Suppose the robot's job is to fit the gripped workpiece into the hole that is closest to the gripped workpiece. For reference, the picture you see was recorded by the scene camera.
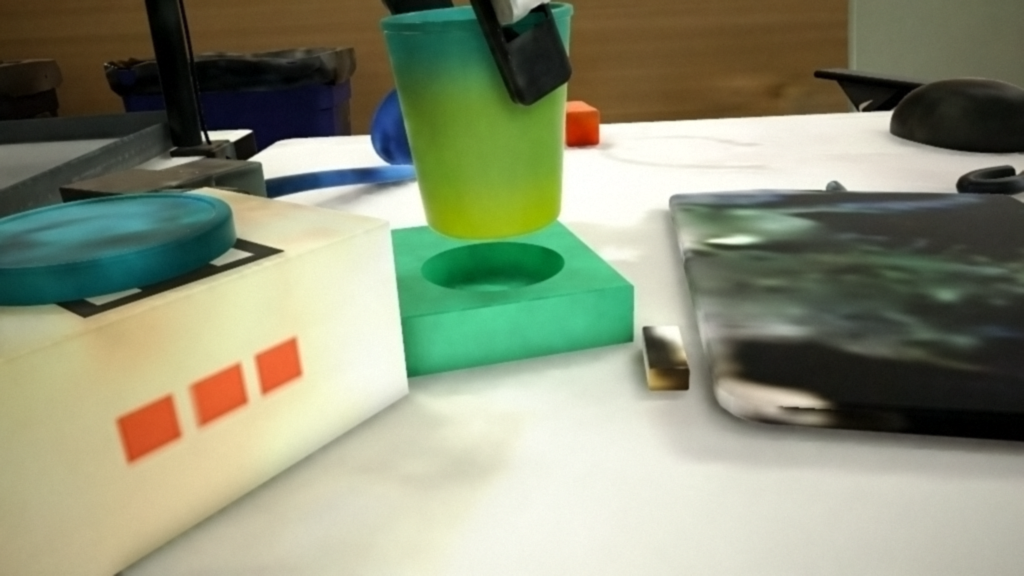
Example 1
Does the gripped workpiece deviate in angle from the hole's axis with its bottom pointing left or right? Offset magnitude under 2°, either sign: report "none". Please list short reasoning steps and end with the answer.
Bottom at [494, 218]
50 mm back along its center line: [482, 85]
If it were straight, that would be at [485, 84]
The difference has a component of 3.4 px left
At about 2.8 px/mm, that's 3.4 / 2.8 = 1.2 mm
Its tail end leans asin(1.2 / 50) = 1° that way, so its bottom points right
So: none

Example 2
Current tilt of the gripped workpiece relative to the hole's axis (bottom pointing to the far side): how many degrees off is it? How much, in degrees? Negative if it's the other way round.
2

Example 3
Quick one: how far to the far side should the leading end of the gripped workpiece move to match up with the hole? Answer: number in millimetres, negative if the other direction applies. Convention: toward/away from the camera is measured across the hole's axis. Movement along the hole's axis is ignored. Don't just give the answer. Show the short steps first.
Bottom at [494, 218], hole at [492, 264]
Gap along the axis ≈ 20.9 mm
Pushed straight in, it lands at [497, 270]
Its miss has a component of 6.0 px to the near side
Scale that way ≈ 0.85 px/mm
Offset = 6.0 / 0.85 = 7.1 mm
So: 7.1
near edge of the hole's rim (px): [494, 290]
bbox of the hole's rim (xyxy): [420, 242, 564, 291]
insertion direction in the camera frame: [0.05, 0.93, 0.36]
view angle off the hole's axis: 70°
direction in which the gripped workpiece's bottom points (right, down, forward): [0.07, 0.91, 0.40]
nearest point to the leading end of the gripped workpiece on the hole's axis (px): [489, 214]
